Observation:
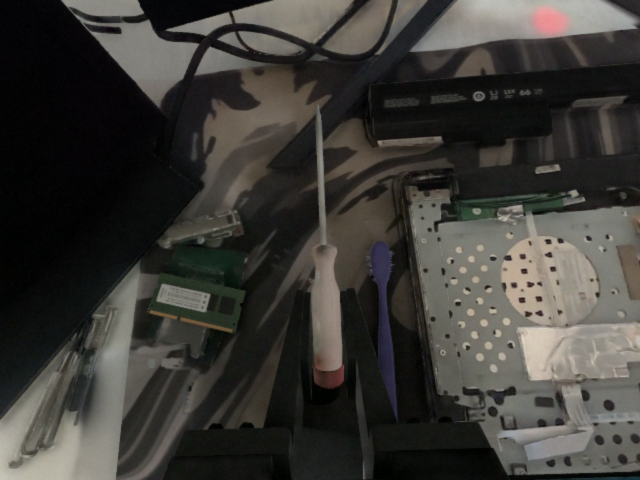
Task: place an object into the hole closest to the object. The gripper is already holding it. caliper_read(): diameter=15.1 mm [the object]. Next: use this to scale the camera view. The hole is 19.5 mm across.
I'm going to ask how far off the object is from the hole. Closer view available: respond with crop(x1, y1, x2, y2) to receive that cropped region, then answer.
crop(270, 250, 450, 430)
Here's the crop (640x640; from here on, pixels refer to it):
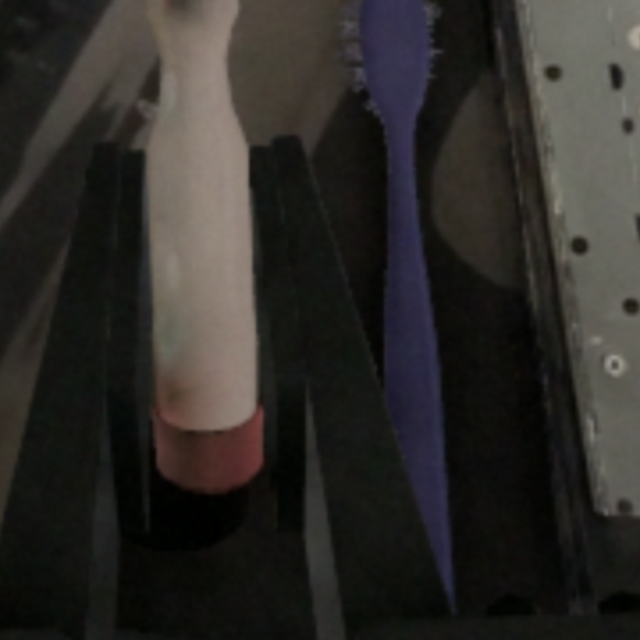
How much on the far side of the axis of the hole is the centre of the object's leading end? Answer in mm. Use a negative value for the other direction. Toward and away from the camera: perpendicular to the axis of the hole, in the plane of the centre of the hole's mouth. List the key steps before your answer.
Leading end at (209, 469), hole at (178, 498)
Gap along the axis ≈ 0.7 mm
Pushed straight in, it lands at (209, 474)
Its miss has a component of 23.9 px further from the camera
Scale that way ≈ 4.88 px/mm
Offset = 23.9 / 4.88 = 4.9 mm
Answer: 4.9
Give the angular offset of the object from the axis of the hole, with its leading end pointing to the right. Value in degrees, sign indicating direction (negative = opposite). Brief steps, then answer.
Leading end at (209, 469)
50 mm back along its center line: (195, 115)
If it were straight, that would be at (204, 126)
The difference has a component of 7.8 px to the left
At about 7.43 px/mm, that's 7.8 / 7.43 = 1.0 mm
Its back end leans asin(1.0 / 50) = 1° that way, so its leading end points to the right
Answer: 1
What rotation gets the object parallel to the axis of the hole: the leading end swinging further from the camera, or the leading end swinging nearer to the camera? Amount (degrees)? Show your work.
If it were straight, the object would be seen about 54° from end-on
It's seen about 61° from end-on
Its back end leans 61 - 54 = 7° further from the camera, so its leading end points nearer to the camera
Answer: further, 7 degrees
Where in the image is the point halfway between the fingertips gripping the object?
(199, 212)
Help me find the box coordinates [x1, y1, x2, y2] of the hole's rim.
[105, 452, 250, 552]
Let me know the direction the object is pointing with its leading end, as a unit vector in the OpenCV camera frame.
[0.04, 1.00, 0.05]
